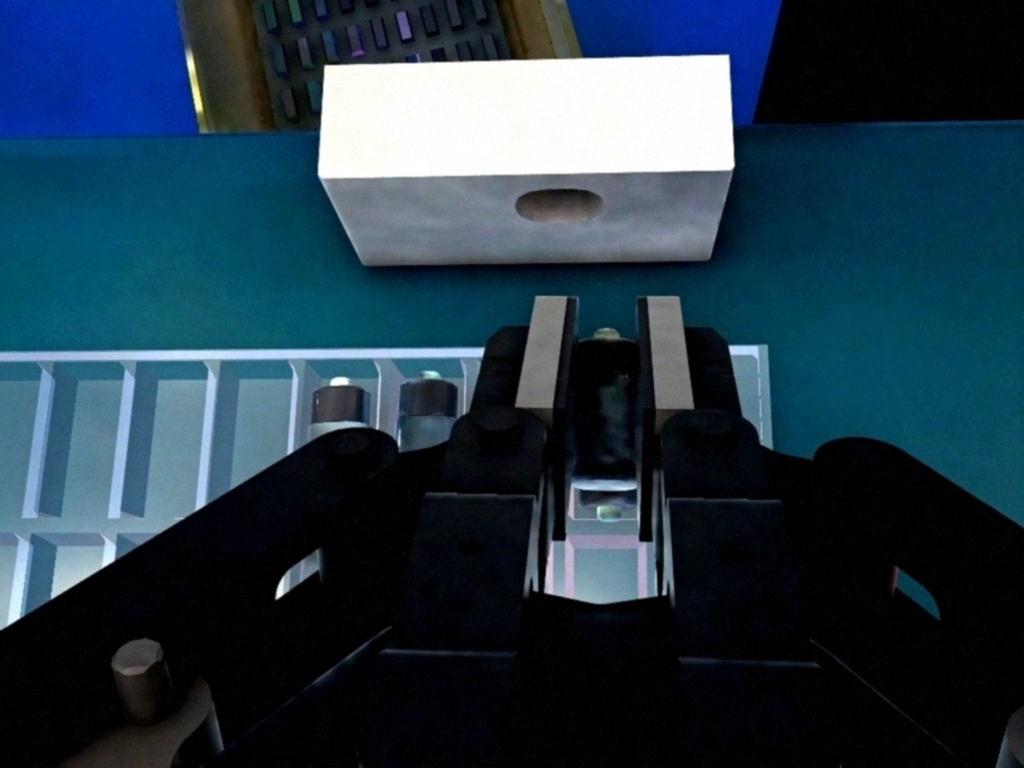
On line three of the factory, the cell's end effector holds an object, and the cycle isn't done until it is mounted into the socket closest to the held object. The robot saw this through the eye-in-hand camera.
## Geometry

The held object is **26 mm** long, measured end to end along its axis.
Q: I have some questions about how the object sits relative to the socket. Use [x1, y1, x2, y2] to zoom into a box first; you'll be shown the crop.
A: [420, 0, 910, 490]
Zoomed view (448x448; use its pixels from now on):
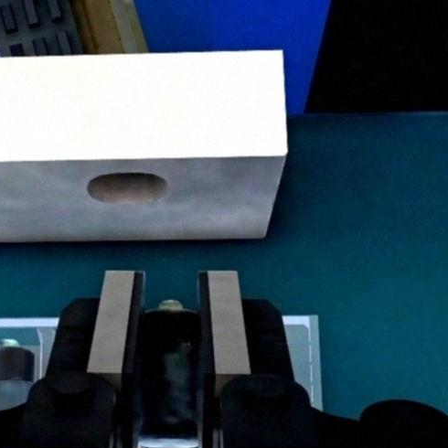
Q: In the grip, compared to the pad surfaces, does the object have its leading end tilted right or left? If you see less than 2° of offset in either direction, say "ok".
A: ok
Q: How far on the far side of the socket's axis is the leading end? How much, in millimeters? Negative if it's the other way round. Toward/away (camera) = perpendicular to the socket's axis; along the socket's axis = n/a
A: -4.2
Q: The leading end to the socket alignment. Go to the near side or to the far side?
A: Far side
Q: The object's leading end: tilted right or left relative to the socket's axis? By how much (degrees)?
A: Right, 1°
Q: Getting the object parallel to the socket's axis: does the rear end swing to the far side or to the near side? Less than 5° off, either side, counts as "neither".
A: neither
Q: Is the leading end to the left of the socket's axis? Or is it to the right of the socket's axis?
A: Right
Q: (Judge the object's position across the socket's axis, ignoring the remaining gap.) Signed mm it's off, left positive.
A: -8.0 mm
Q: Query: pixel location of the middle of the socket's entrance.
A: (127, 188)
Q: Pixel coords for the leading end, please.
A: (170, 303)
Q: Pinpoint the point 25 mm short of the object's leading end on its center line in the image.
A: (169, 435)
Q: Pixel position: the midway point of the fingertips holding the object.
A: (169, 338)
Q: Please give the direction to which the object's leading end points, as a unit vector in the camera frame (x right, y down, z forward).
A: [0.03, -0.96, 0.28]
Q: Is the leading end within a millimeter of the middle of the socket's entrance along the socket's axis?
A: No
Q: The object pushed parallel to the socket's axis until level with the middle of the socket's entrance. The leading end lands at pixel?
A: (168, 178)
